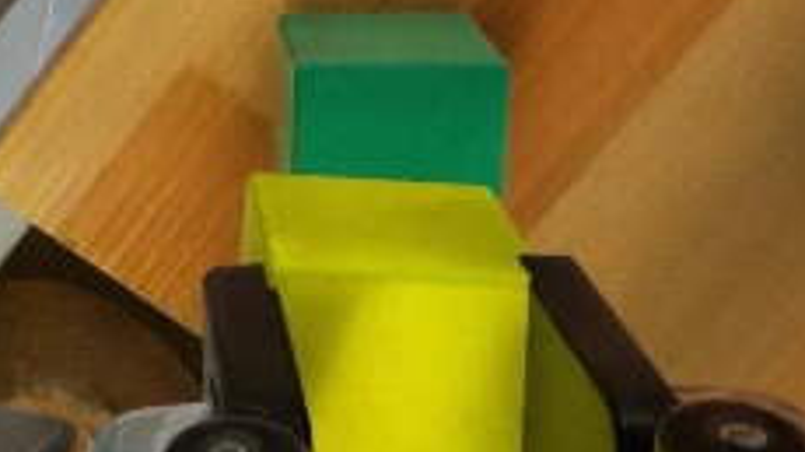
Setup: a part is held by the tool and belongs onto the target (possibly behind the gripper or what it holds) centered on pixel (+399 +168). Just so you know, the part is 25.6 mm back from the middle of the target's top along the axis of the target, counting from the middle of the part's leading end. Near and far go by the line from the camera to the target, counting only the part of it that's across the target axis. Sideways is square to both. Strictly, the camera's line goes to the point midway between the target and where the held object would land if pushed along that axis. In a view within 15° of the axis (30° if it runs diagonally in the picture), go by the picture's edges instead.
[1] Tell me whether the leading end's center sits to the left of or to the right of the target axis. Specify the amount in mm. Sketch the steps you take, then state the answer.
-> Leading end at [356, 289], target at [399, 168]
Gap along the axis ≈ 25.6 mm
Pushed straight on, it lands at [331, 211]
Its miss has a component of 79.4 px to the left
Scale that way ≈ 7.35 px/mm
Offset = 79.4 / 7.35 = 10.8 mm
Answer: 10.8 mm left
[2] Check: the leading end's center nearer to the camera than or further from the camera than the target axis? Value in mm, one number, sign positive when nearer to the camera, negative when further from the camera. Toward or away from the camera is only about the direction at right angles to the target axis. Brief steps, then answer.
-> Leading end at [356, 289], target at [399, 168]
Gap along the axis ≈ 25.6 mm
Pushed straight on, it lands at [331, 211]
Its miss has a component of 15.6 px further from the camera
Scale that way ≈ 6.81 px/mm
Offset = 15.6 / 6.81 = 2.3 mm
Answer: -2.3
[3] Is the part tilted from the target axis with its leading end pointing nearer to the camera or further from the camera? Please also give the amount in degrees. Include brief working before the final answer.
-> Leading end at [356, 289]
20 mm back along its center line: [383, 365]
If it were straight, that would be at [381, 366]
The difference has a component of 0.5 px nearer to the camera
At about 8.25 px/mm, that's 0.5 / 8.25 = 0.1 mm
Its back end leans asin(0.1 / 20) = 0° that way
Answer: 0°
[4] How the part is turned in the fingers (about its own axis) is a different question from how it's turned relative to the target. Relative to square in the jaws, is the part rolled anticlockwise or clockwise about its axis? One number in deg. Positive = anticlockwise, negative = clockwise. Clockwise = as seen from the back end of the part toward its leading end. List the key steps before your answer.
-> Across its leading end, its midline runs from [236, 283] to [475, 296]
Square in the fingers, that would run from [236, 293] to [476, 286]
So it's rolled about 5° clockwise
Answer: -5
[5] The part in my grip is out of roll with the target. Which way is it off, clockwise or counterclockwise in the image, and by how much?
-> Clockwise, by 4°.
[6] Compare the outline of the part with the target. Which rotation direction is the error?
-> Clockwise
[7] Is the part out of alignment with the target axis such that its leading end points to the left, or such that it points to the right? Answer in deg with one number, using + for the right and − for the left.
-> -1
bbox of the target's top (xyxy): [291, 66, 512, 267]
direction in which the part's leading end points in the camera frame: [-0.02, -0.28, 0.96]
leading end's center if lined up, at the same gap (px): [434, 242]
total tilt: 1°
